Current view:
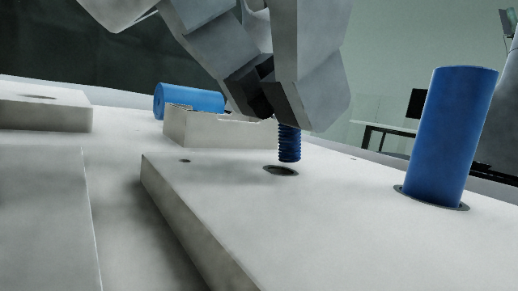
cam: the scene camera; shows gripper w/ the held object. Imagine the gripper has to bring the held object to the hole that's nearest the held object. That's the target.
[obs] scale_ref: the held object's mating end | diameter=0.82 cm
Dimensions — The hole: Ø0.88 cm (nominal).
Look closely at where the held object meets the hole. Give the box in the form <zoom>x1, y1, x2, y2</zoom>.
<zoom>230, 110, 330, 210</zoom>
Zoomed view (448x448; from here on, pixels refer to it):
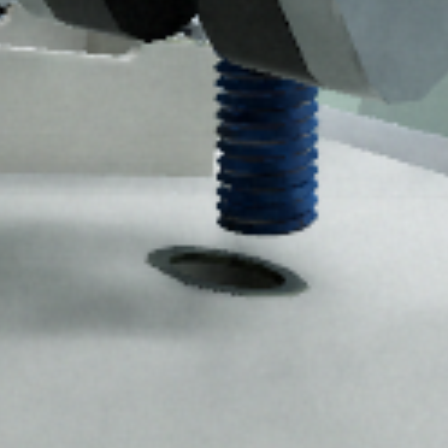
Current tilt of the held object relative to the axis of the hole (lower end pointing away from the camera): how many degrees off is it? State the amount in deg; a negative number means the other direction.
8.1
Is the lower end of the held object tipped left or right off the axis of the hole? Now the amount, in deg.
Right, 9.8°
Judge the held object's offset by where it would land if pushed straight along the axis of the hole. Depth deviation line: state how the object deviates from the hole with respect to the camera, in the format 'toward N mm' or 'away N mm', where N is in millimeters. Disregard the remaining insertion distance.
away 7.1 mm
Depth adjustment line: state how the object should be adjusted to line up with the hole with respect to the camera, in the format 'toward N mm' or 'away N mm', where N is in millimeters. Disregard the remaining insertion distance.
toward 7.1 mm
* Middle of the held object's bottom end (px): (266, 219)
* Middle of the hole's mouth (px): (226, 270)
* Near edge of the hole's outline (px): (223, 285)
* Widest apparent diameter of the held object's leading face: 101 px
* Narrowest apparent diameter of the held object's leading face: 34 px
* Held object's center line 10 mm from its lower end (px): (266, 99)
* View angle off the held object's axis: 70.6°
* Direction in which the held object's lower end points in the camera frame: [0.03, 0.96, 0.28]
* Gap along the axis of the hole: 3.0 mm
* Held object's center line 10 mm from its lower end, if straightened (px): (288, 98)
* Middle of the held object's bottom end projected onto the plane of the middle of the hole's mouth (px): (260, 254)
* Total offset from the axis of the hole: 7.5 mm
